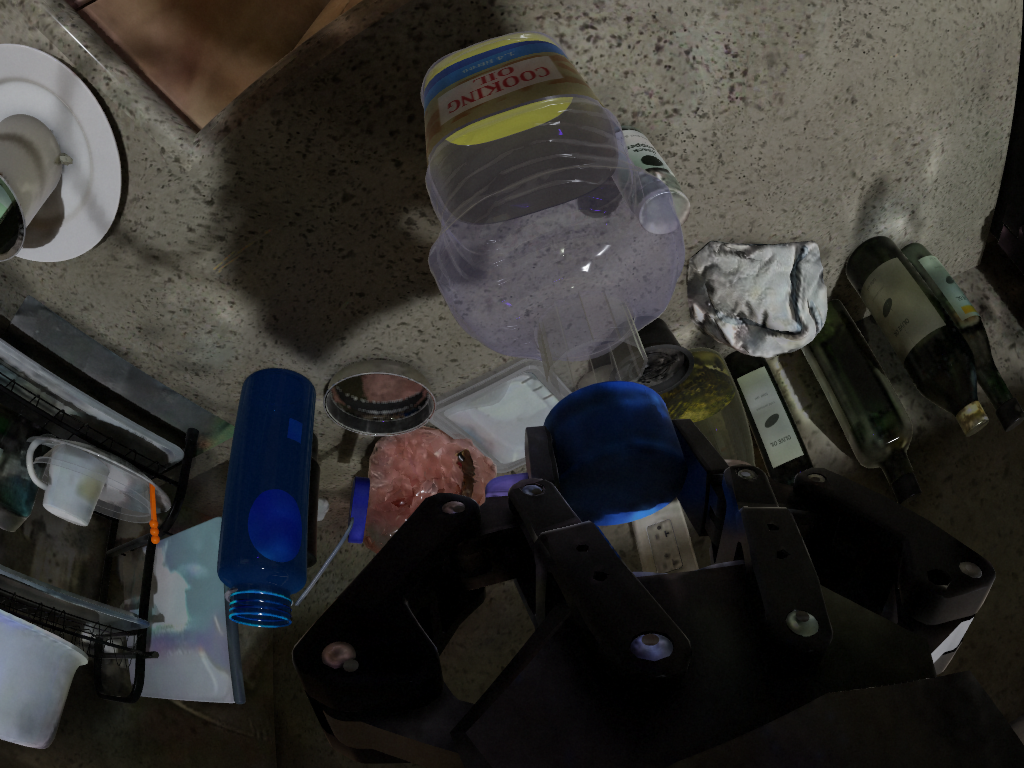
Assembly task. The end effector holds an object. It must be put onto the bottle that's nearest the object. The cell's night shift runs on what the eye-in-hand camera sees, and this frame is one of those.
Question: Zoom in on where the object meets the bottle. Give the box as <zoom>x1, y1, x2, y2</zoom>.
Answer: <zoom>450, 330, 700, 580</zoom>
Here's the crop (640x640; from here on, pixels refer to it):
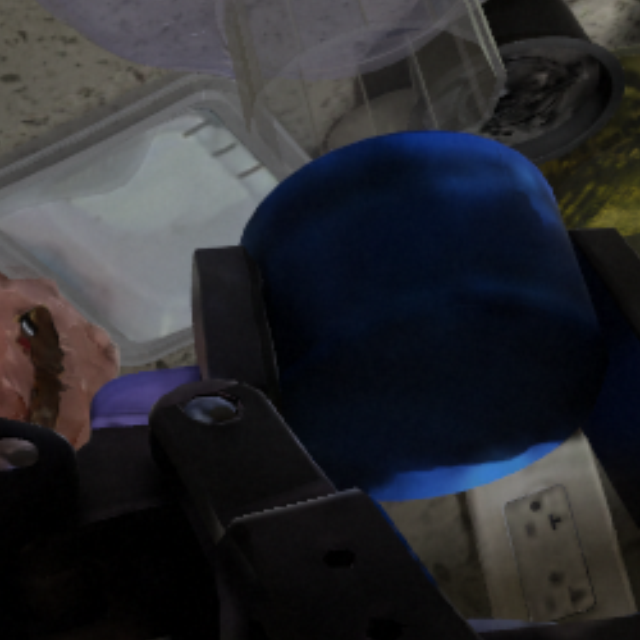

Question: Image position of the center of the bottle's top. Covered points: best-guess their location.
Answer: (378, 107)

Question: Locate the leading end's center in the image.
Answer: (396, 240)

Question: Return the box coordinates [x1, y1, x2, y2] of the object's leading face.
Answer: [235, 124, 553, 337]

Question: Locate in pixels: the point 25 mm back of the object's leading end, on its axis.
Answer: (435, 404)

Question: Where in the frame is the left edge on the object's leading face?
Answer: (239, 281)

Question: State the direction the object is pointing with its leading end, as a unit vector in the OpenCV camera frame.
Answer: [-0.07, -0.71, 0.70]

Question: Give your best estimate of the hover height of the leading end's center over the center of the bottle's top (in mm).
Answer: 20 mm

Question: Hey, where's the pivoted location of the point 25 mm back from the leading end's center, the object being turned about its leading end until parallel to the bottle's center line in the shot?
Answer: (443, 417)

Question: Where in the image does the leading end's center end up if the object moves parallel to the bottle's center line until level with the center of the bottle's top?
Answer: (361, 113)

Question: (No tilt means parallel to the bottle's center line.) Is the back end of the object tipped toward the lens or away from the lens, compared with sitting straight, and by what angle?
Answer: Toward the lens, 8.9°
